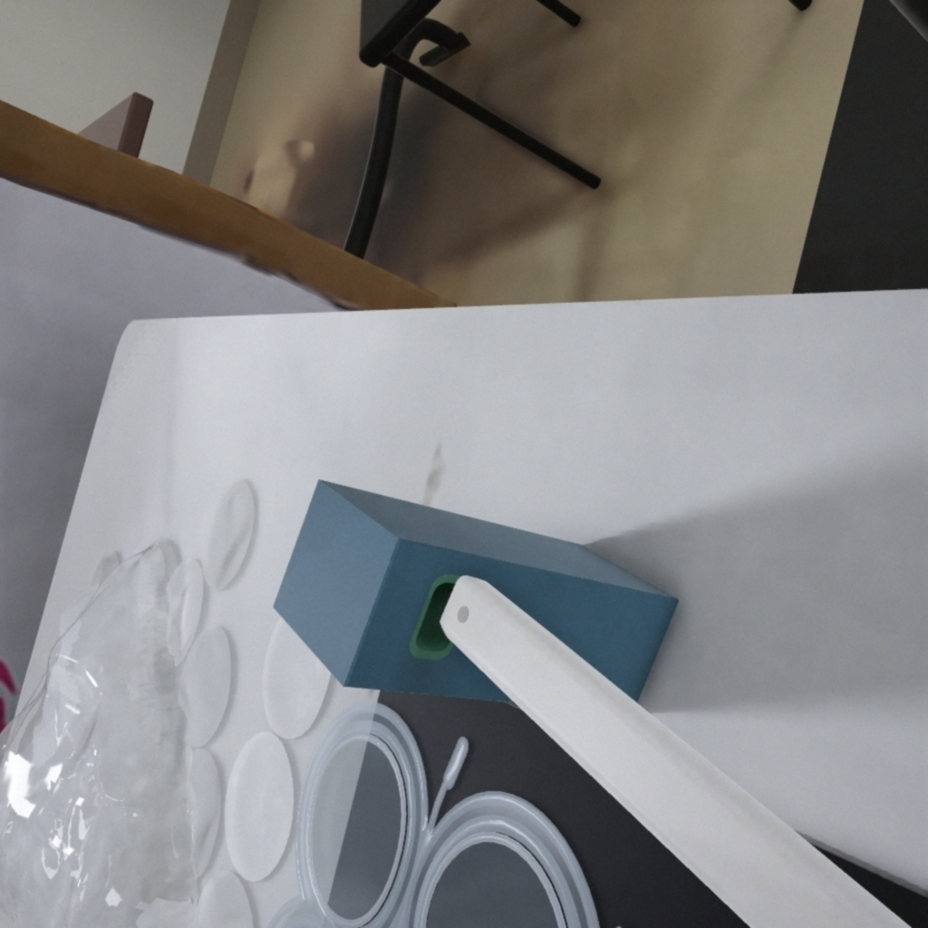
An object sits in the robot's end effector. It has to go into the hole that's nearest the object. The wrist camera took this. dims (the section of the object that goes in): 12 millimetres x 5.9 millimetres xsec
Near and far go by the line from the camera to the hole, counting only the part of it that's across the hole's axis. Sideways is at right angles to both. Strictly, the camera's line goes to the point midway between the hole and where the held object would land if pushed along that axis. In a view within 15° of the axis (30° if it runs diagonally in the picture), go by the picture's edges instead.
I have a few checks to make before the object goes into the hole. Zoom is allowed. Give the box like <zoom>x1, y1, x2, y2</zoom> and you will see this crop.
<zoom>330, 440, 660, 770</zoom>
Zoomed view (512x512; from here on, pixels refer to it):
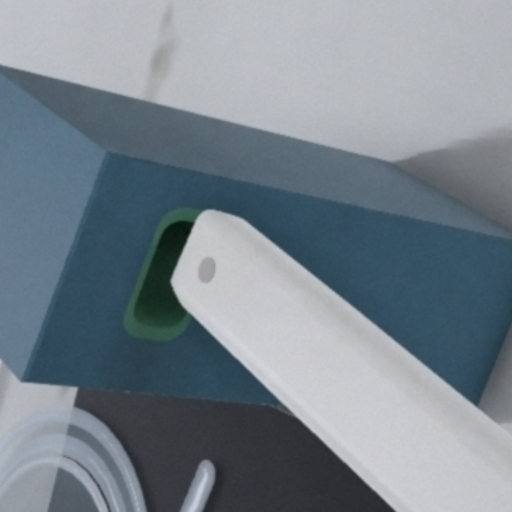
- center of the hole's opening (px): [174, 274]
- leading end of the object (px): [196, 247]
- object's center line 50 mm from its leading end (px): [472, 490]
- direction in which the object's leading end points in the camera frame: [-0.50, -0.31, 0.81]
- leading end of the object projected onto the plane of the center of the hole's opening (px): [157, 217]
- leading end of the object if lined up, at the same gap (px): [212, 306]
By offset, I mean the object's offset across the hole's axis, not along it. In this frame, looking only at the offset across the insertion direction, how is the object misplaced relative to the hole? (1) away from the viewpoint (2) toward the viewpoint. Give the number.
2
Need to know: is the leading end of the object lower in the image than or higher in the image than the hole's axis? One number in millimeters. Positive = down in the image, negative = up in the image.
-4
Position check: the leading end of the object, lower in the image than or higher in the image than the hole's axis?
higher
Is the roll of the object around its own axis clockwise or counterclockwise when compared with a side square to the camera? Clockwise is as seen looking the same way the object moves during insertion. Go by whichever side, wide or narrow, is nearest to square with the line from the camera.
counterclockwise
